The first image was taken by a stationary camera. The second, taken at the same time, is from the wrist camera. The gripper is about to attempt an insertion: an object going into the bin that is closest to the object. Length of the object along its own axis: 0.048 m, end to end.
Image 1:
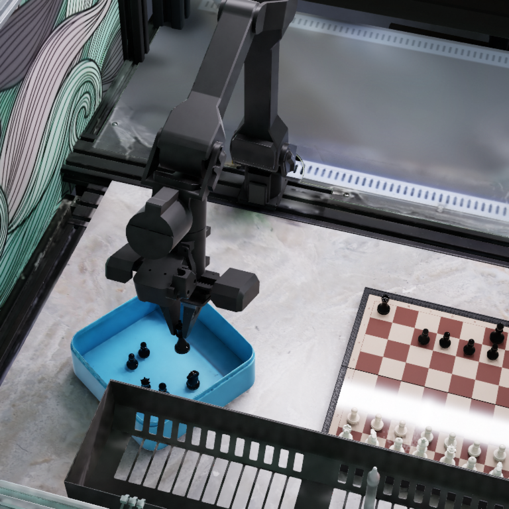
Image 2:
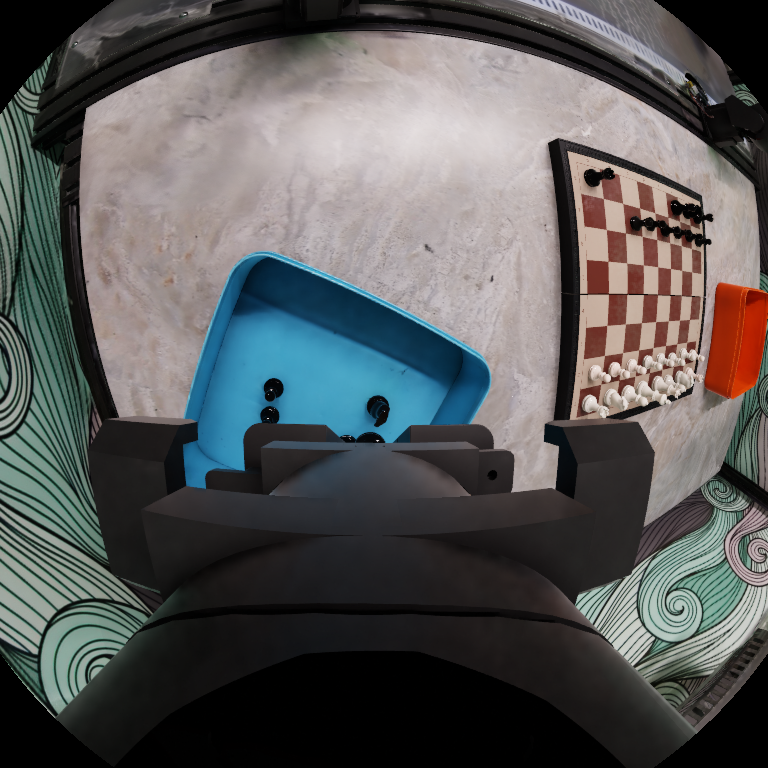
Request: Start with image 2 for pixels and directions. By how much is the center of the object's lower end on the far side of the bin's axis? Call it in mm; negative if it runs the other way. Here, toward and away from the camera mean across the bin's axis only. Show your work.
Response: Image 2: leading end at [370, 446], bin at [321, 437]
Image 1: leading end at [182, 349], bin at [162, 345]
Let g be the gap along the axis, d the offset away from image 2's camera, and s the offset to the right in image 2
s ≈ 29.8 mm
In image 2 it looks 4.9 mm out along the axis: 0.47 g + 0.87 d - 0.13 s = 4.9
In image 1 it looks -6.3 mm out along the axis: 0.61 g - 0.72 d - 0.34 s = -6.3
Solving: g = 11.1 mm, d = 4.1 mm
Answer: 4.1
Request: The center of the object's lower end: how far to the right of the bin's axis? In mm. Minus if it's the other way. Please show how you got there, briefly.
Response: Leading end at [370, 446], bin at [321, 437]
Gap along the axis ≈ 11.3 mm
Pushed straight in, it lands at [368, 438]
Its miss has a component of 46.5 px to the right
Scale that way ≈ 1.56 px/mm
Offset = 46.5 / 1.56 = 29.8 mm
Answer: 29.8
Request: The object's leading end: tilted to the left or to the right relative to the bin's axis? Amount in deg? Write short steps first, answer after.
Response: Leading end at [370, 446]
10 mm back along its center line: [370, 452]
If it were straight, that would be at [372, 455]
The difference has a component of 2.0 px to the left
At about 1.7 px/mm, that's 2.0 / 1.7 = 1.2 mm
Its rear end leans asin(1.2 / 10) = 7° that way, so its leading end points to the right
Answer: 7° right
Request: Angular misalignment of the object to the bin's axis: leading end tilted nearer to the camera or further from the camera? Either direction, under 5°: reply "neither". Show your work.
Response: Leading end at [370, 446]
10 mm back along its center line: [370, 452]
If it were straight, that would be at [372, 455]
The difference has a component of 2.5 px nearer to the camera
At about 1.44 px/mm, that's 2.5 / 1.44 = 1.7 mm
Its rear end leans asin(1.7 / 10) = 10° that way, so its leading end points further from the camera
Answer: Further
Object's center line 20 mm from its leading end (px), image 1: [181, 337]
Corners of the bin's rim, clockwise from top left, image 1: [65, 339], [175, 272], [259, 352], [148, 428]
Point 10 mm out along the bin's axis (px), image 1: [162, 341]
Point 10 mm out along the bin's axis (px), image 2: [321, 445]
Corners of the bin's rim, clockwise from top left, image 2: [244, 242], [501, 368], [381, 557], [171, 489]
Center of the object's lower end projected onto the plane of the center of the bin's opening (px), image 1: [182, 354]
